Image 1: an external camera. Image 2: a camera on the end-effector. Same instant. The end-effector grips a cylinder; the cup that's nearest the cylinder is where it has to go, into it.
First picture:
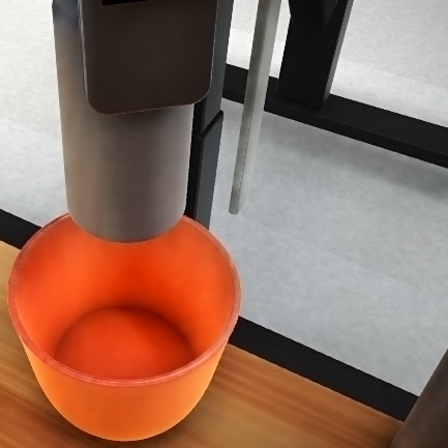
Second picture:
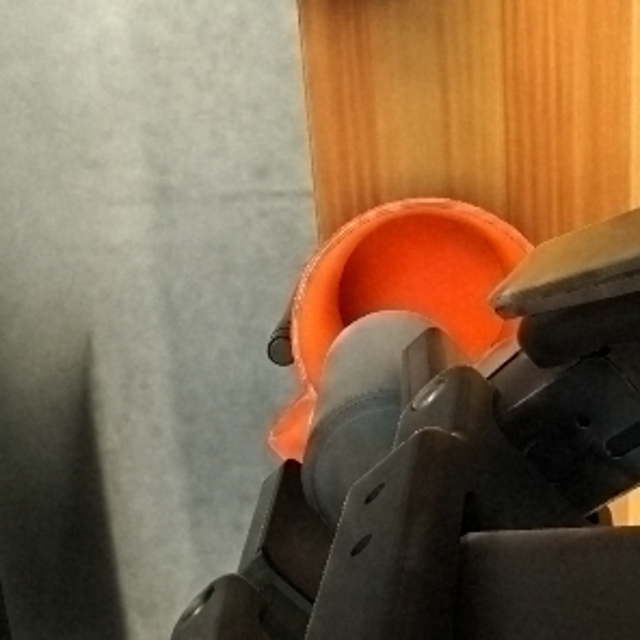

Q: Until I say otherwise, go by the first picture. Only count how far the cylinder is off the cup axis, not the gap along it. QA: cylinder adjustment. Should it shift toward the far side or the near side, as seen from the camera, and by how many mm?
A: Near side, 8 mm
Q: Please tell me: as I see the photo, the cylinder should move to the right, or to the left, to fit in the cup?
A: To the left
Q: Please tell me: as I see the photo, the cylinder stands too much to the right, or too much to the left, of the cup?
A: Too much to the right
